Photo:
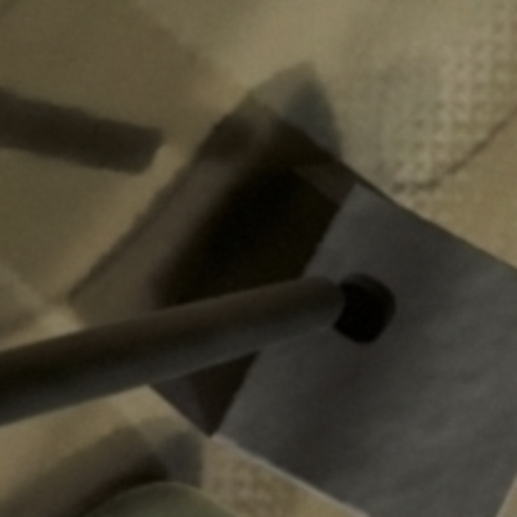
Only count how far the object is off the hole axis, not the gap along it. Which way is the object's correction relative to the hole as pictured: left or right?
Right

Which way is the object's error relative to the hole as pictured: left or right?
Left

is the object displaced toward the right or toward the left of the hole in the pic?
toward the left

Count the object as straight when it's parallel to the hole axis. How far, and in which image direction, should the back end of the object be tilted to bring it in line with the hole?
19° to the right

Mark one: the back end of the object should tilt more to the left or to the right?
right

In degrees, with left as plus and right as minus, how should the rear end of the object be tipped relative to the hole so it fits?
-19°

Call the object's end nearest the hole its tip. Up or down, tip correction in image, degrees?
Down 9°

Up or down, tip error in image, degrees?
Up 9°

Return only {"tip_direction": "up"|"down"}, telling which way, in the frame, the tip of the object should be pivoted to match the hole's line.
{"tip_direction": "down"}
